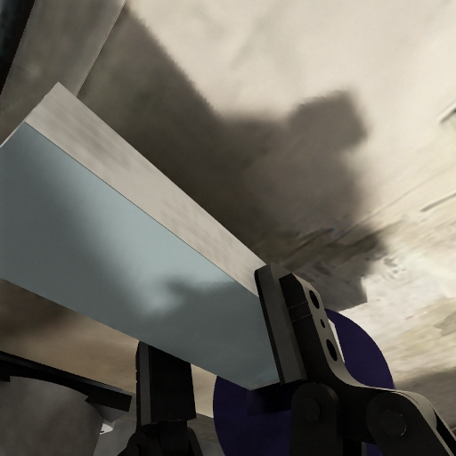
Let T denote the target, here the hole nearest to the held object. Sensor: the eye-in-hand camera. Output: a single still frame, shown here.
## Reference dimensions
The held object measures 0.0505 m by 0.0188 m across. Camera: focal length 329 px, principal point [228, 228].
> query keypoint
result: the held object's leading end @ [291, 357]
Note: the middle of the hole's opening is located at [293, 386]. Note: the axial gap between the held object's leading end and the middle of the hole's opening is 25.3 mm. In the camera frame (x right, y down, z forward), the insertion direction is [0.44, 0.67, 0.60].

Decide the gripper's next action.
Swing the held object's tail end 12 deg to the right and 4 deg toward the top of the picture, pivoting on its leading end. Move the held object 7.8 mm to the left and 2.7 mm toward the bottom of the picture. Then guide it straight in.
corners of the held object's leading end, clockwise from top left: [247, 353], [333, 323], [344, 362], [250, 390]
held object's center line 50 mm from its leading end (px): [228, 318]
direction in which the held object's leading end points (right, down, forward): [0.61, 0.54, 0.57]
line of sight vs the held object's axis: 34 deg
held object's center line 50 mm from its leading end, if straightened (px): [250, 304]
